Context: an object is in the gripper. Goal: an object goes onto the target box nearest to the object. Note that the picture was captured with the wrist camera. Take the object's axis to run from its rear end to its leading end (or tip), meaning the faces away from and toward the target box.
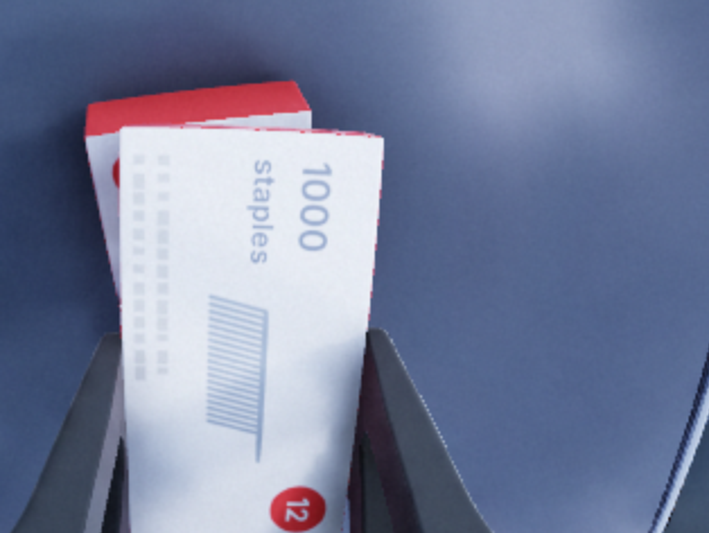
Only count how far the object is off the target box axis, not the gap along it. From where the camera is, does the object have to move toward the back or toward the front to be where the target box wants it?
back
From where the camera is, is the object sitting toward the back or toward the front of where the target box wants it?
front
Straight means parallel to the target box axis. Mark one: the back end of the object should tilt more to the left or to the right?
right
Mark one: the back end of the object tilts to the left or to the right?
left
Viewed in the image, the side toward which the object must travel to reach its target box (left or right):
Left
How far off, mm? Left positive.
-3.4 mm
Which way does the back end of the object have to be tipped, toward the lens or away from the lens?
Away from the lens
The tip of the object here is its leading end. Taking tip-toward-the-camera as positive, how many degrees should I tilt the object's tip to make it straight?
26 degrees
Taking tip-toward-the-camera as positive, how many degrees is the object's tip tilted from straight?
-26 degrees
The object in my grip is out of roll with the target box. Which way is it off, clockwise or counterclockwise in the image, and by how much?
Clockwise, by 6°.
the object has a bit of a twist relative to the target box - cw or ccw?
cw
